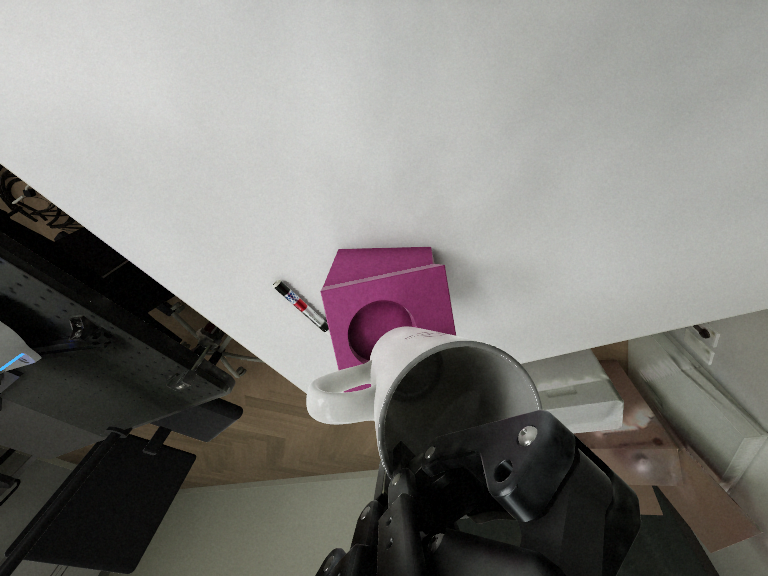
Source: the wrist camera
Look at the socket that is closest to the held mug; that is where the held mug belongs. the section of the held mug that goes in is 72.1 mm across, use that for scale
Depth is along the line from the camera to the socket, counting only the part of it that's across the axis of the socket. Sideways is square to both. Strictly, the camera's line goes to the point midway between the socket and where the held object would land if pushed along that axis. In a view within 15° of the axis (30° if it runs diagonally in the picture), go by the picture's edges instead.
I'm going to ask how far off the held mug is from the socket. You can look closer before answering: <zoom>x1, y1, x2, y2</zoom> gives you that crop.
<zoom>260, 270, 530, 540</zoom>
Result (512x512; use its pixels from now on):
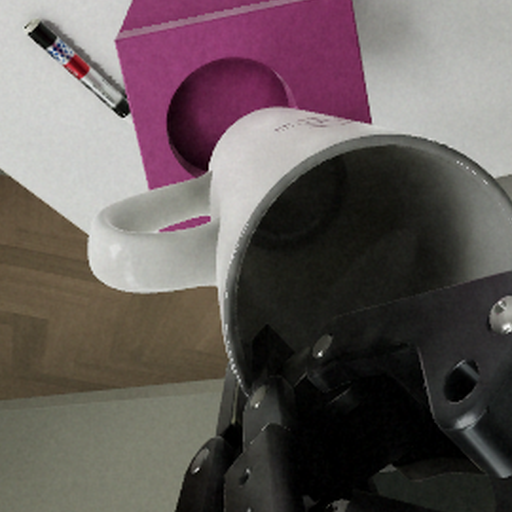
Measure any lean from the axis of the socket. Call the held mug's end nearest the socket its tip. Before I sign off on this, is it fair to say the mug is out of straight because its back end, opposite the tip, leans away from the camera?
No
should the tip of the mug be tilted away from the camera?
no
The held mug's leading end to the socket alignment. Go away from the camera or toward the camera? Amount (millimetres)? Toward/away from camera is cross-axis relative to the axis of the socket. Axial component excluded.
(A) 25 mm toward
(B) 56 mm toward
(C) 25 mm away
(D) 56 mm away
A
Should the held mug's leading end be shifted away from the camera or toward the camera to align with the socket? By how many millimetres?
Toward, 25 mm
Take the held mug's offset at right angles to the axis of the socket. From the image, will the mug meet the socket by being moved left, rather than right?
Yes
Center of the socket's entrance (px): [233, 123]
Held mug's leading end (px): [277, 177]
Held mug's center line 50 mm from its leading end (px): [305, 207]
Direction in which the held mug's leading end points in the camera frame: [-0.14, 0.03, 0.99]
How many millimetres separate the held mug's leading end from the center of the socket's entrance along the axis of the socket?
Can't tell exactly at this size: probably 7 to 36 mm. A closer look would settle it.
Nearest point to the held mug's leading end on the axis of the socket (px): [243, 141]
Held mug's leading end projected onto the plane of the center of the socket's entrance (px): [263, 155]
